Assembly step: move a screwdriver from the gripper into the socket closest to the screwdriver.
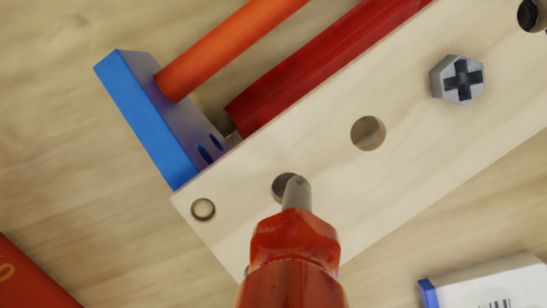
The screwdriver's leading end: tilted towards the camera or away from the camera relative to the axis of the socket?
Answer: towards
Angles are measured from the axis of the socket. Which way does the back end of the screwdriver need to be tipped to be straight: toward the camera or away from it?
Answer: The back end needs to be tipped toward the camera.
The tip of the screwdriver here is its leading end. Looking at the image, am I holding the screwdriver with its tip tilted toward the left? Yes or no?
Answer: No
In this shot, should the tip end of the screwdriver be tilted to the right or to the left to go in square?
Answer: It should be tilted to the left.
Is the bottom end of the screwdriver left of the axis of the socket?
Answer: no
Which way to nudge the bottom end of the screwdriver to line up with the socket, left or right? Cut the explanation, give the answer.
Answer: left
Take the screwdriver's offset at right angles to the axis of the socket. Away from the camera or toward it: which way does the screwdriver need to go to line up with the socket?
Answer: away
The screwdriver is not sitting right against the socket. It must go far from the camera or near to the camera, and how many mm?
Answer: Far from the camera, by 5.9 mm.
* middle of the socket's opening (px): x=288, y=189
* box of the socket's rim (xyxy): [271, 172, 305, 205]
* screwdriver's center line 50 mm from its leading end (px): x=295, y=242
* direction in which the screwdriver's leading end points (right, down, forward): [0.08, -0.30, 0.95]
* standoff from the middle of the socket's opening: 8.9 mm
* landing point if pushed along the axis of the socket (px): x=296, y=173
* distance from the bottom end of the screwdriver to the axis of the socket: 7.7 mm
